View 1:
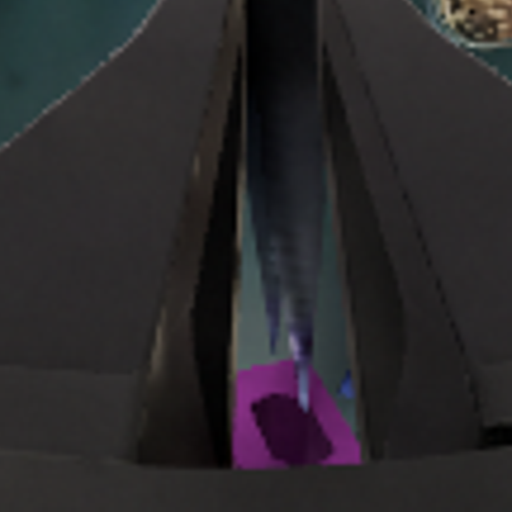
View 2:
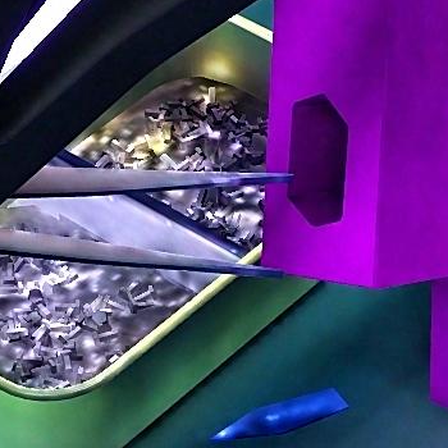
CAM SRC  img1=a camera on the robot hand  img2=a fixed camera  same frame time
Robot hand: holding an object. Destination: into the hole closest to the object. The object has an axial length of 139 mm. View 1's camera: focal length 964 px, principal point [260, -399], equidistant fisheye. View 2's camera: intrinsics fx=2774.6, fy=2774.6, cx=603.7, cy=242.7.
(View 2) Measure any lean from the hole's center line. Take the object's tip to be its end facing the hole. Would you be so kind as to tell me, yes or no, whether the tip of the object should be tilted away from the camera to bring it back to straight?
No

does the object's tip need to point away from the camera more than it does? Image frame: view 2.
no

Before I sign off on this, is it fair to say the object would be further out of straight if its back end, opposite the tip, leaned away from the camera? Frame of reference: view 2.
No

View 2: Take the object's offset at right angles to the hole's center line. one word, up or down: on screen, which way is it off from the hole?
down

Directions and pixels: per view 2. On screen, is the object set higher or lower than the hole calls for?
lower

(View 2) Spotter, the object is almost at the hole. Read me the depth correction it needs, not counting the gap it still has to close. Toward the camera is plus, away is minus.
+5.0 mm

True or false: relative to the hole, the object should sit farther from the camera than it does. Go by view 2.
False

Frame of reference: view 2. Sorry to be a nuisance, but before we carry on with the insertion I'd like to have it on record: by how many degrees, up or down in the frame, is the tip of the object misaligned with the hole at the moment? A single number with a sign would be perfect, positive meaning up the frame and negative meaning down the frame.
-6.0°
